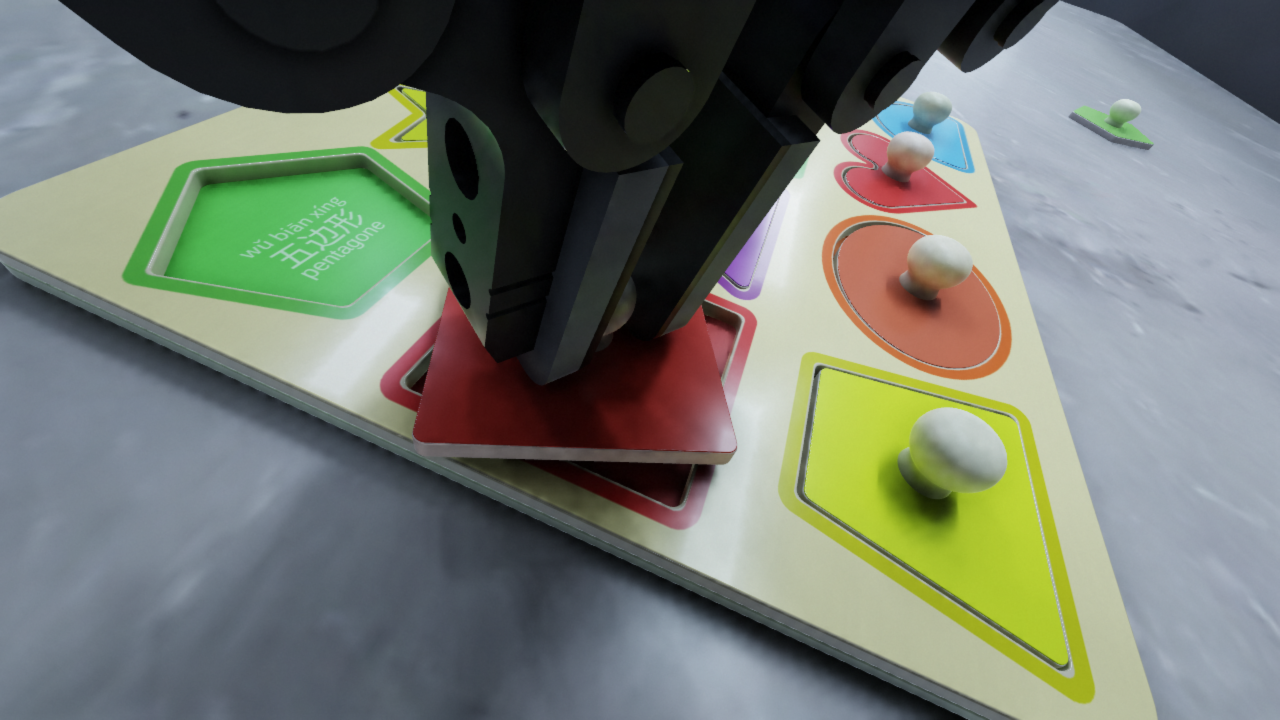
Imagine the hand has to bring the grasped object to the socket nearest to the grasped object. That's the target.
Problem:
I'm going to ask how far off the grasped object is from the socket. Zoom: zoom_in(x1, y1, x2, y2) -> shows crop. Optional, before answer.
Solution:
zoom_in(110, 20, 810, 720)
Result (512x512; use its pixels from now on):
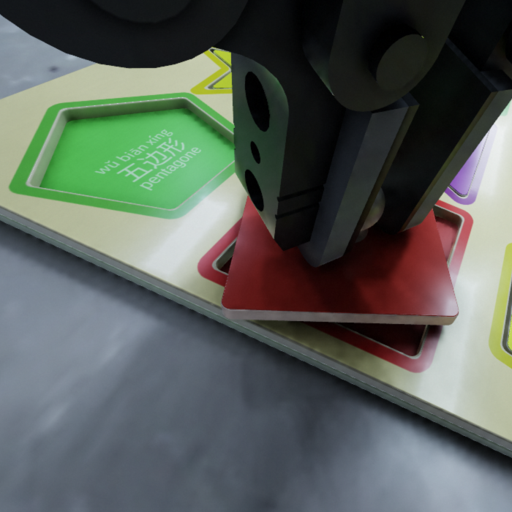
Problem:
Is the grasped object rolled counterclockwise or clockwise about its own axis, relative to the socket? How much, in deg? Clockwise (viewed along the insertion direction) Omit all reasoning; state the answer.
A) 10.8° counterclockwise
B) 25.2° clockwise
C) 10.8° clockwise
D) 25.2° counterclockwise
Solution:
D
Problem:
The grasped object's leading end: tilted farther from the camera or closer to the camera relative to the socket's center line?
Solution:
closer
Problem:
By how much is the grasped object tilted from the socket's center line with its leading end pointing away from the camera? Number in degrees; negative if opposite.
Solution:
-2.2
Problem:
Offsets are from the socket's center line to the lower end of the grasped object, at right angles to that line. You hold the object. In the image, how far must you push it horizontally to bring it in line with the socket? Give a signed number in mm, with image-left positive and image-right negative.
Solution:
-3 mm
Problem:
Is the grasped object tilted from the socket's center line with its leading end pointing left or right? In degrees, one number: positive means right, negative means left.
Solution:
+0.4
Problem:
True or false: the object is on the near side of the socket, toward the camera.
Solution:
True
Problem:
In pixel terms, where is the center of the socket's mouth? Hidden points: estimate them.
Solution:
(357, 238)
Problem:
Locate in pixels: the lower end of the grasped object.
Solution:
(344, 238)
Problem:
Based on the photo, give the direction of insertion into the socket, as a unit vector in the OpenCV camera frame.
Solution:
[-0.22, 0.63, 0.74]
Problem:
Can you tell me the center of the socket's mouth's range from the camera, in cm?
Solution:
8.4 cm
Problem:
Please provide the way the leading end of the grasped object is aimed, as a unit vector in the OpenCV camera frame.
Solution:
[-0.21, 0.66, 0.72]
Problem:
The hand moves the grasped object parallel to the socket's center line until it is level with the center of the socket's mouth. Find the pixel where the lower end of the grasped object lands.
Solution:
(343, 244)
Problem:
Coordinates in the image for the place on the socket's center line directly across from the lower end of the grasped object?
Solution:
(358, 231)
